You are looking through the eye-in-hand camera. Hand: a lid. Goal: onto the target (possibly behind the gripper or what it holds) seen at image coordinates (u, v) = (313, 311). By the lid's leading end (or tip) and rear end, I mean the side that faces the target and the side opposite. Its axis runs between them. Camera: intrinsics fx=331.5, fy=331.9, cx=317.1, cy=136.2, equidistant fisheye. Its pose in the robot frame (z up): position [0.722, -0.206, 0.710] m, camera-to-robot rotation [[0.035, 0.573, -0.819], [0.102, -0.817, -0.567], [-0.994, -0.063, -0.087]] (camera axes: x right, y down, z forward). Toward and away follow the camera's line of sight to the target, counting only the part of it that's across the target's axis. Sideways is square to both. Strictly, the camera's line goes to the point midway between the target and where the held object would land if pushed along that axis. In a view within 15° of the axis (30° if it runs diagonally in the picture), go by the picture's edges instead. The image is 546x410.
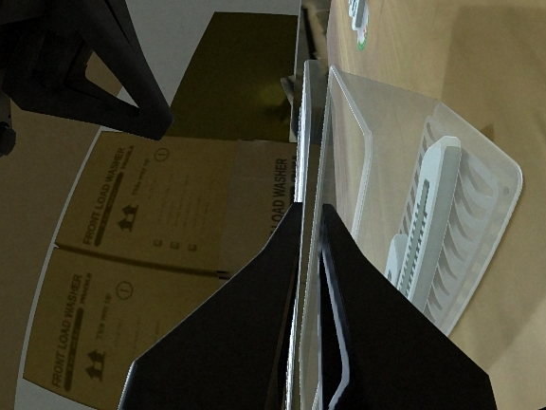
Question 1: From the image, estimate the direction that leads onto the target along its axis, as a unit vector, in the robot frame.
[0.00, 0.00, -1.00]
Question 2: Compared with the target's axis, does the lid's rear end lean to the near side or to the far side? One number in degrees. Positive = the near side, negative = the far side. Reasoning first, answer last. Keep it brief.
If it were straight, the lid would be seen about 86° from end-on
It's seen about 87° from end-on
Its rear end leans 87 - 86 = 1° to the far side, so its leading end points to the near side
Answer: -1
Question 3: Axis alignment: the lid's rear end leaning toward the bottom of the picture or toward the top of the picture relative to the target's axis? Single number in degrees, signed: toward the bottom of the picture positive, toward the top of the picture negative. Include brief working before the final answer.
Leading end at x=305, y=301
10 mm back along its center line: x=289, y=301
If it were straight, that would be at x=289, y=301
The difference has a component of 0.2 px toward the top of the picture
At about 1.49 px/mm, that's 0.2 / 1.49 = 0.1 mm
Its rear end leans asin(0.1 / 10) = 1° that way, so its leading end points toward the bottom of the picture
Answer: -1
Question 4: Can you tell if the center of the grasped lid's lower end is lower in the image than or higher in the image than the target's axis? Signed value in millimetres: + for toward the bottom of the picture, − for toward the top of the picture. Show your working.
Leading end at x=305, y=301, target at x=313, y=311
Gap along the axis ≈ 4.6 mm
Pushed straight on, it lands at x=312, y=301
Its miss has a component of 9.9 px toward the top of the picture
Scale that way ≈ 1.51 px/mm
Offset = 9.9 / 1.51 = 6.6 mm
Answer: -6.6
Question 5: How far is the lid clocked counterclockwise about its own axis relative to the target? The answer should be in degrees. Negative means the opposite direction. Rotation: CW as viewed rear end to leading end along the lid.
1
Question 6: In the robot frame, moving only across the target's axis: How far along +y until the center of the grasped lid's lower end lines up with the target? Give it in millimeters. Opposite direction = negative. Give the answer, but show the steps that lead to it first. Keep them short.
Move toward the bottom of the picture ≈ 6.6 mm, along [0.90, -0.44, 0.00]
Move to the far side ≈ -7.4 mm, along [-0.44, -0.90, 0.00]
y: 6.6 × -0.44 + -7.4 × -0.9 = 3.8 mm
Answer: 3.8
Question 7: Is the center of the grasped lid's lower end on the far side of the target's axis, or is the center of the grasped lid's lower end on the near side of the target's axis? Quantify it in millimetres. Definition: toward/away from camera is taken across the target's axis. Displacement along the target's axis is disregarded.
Can't tell exactly from this view: probably between 9.0 mm to the near side and 18.0 mm to the far side. A closer look or another angle would help.
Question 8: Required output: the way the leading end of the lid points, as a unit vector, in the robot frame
[0.02, 0.02, -1.00]
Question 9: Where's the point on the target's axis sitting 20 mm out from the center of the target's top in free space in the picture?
x=281, y=310
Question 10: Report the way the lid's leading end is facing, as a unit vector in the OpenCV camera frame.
[1.00, 0.06, 0.06]
